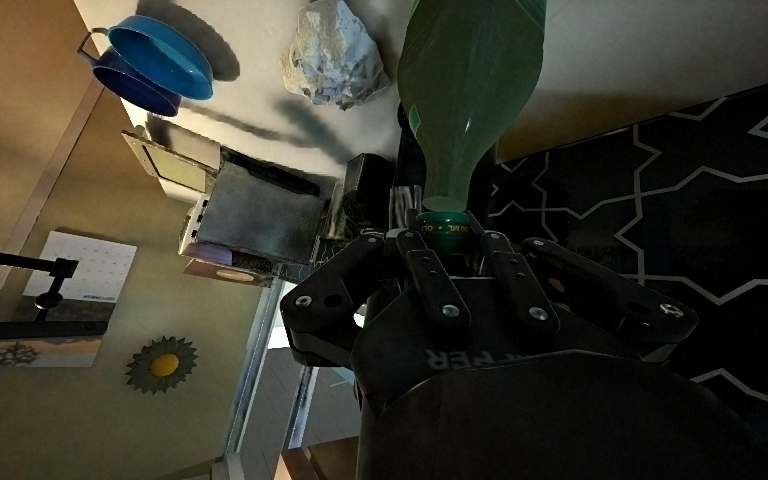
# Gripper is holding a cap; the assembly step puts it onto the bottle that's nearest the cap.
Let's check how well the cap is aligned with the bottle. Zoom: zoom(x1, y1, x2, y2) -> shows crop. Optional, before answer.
zoom(400, 170, 500, 270)
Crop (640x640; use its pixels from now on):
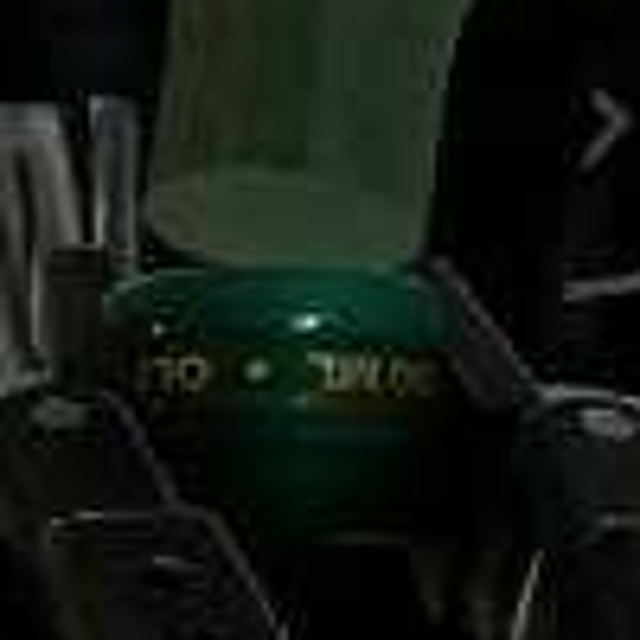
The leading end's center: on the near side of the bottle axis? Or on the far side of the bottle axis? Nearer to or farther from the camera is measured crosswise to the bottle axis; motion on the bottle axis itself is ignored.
Far side
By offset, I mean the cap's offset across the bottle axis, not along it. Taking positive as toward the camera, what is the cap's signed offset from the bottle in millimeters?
-7 mm
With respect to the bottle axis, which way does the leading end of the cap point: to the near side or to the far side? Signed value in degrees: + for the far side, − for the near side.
-10
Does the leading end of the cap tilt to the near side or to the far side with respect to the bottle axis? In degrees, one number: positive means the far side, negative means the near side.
-10
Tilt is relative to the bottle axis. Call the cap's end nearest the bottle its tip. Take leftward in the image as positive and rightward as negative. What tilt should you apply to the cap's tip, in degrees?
-8°
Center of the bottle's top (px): (279, 227)
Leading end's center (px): (266, 292)
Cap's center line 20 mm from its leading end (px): (265, 504)
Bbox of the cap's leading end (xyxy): [100, 261, 439, 317]
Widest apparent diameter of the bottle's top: 286 px
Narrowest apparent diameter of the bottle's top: 104 px
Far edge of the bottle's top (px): (271, 275)
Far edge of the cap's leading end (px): (258, 317)
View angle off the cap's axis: 80°
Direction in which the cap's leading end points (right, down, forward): [0.02, -1.00, 0.07]
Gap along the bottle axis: 4 mm
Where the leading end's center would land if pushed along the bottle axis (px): (272, 253)
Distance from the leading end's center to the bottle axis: 7 mm
